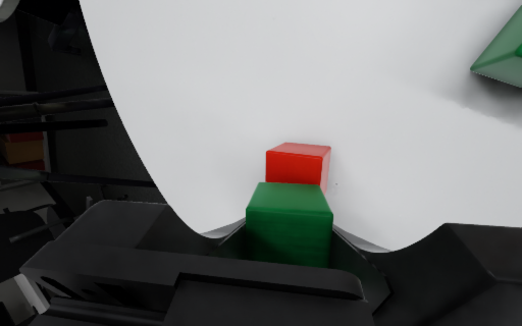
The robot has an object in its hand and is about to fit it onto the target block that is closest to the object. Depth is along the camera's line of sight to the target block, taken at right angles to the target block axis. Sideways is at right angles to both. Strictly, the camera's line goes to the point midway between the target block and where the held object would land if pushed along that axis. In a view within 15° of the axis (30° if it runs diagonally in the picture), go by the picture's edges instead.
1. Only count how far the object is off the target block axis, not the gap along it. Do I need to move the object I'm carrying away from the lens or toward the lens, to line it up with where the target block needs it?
I need to move it toward the lens.
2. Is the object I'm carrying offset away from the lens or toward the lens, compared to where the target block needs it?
It's offset away from the lens.
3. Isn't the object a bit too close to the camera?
No
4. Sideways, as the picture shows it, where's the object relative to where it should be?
Too far right
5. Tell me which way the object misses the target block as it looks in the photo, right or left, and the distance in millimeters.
Right, 14 millimeters
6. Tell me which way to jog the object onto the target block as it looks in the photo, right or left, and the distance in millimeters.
Left, 14 millimeters
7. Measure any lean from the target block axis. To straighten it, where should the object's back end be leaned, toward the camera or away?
It should be leaned away from the camera.
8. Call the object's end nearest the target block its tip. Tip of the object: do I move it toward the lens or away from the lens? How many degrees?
Toward the lens, 15°
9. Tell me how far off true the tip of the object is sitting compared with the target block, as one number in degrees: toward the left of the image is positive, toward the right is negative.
14°
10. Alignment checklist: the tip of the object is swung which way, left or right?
left
